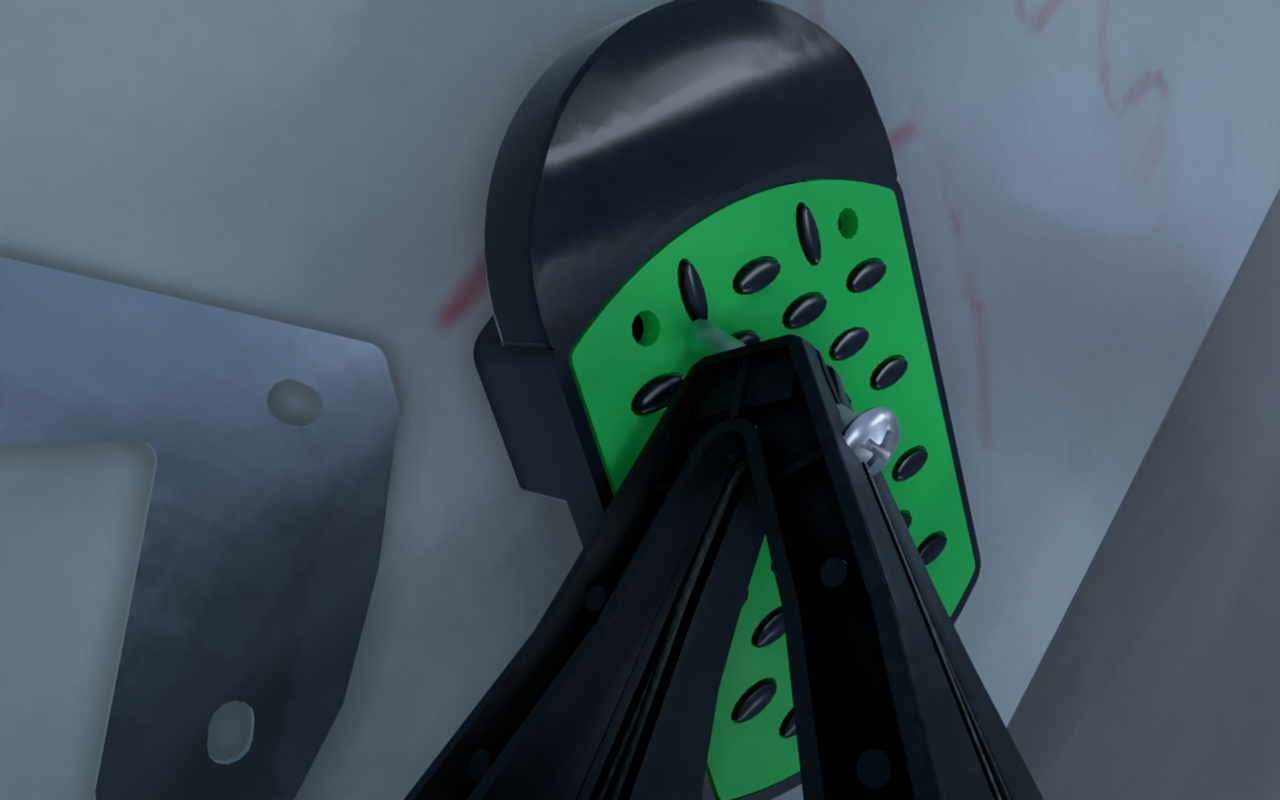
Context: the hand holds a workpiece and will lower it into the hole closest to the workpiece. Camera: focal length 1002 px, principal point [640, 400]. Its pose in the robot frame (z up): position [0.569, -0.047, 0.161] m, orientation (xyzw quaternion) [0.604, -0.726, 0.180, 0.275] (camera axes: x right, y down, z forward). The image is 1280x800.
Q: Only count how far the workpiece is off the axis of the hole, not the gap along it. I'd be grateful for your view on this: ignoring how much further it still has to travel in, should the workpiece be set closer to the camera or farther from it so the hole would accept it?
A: closer
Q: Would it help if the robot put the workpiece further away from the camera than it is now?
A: No
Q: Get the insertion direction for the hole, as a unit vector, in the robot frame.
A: [0.00, 0.00, -1.00]
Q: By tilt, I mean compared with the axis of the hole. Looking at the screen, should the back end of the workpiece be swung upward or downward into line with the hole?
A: upward
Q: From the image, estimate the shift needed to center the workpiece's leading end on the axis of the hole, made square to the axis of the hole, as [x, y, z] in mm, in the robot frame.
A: [1.5, 5.6, 0.0]
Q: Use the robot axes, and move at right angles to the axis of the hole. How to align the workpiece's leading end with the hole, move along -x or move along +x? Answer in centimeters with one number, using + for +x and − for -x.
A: 0.1
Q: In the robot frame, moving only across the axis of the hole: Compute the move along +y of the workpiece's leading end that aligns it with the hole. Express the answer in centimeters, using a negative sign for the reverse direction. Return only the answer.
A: 0.6
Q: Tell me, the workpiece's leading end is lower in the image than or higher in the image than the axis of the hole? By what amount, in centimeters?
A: 0.0 cm
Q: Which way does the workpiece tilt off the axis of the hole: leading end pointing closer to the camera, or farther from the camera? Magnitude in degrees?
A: 3° farther
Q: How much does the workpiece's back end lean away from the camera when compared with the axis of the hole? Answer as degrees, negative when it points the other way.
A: -3
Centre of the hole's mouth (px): [646, 328]
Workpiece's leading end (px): [697, 333]
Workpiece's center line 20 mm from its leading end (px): [805, 403]
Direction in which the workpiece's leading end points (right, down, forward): [-0.53, -0.42, 0.74]
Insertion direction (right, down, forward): [-0.62, -0.07, 0.78]
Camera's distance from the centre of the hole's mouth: 11.9 cm
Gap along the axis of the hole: 0.3 cm
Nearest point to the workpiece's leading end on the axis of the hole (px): [660, 329]
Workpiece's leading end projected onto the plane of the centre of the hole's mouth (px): [682, 333]
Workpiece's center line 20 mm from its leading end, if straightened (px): [824, 337]
